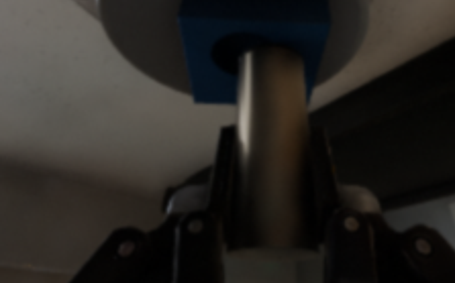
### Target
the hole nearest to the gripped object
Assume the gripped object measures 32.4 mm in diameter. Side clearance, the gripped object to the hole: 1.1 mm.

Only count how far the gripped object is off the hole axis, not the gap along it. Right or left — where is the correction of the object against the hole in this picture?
Left

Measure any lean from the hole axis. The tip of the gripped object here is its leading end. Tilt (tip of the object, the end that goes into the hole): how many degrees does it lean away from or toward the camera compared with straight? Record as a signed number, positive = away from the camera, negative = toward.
-2°

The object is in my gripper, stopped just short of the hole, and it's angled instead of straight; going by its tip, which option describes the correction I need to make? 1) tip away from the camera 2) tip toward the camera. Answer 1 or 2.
1

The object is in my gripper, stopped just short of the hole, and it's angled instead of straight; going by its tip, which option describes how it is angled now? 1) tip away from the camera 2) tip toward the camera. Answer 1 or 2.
2

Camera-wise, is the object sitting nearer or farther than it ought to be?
farther
